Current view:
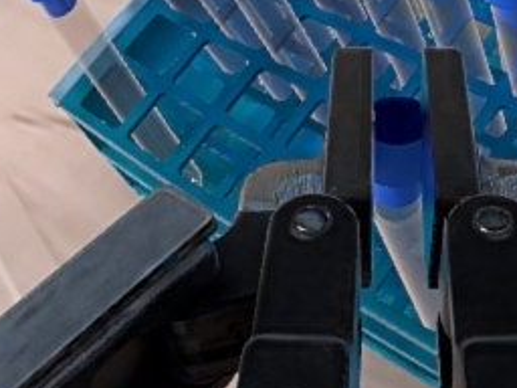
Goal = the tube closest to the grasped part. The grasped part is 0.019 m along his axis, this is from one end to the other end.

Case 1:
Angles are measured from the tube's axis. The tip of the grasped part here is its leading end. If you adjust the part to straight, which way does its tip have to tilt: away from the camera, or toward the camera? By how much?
Away from the camera, 14 degrees
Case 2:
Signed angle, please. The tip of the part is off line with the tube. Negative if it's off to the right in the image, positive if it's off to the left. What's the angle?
14°
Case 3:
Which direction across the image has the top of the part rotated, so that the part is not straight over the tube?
Right
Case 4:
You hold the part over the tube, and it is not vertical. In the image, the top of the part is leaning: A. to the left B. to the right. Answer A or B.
B
